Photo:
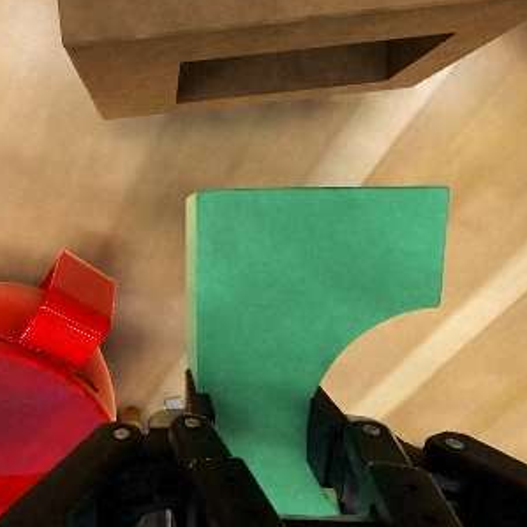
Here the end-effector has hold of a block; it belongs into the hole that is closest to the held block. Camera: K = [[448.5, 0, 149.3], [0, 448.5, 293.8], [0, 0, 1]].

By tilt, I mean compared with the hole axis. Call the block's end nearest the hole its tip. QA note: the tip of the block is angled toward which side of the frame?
Right
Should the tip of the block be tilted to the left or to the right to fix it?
The tip should be tilted to the left.
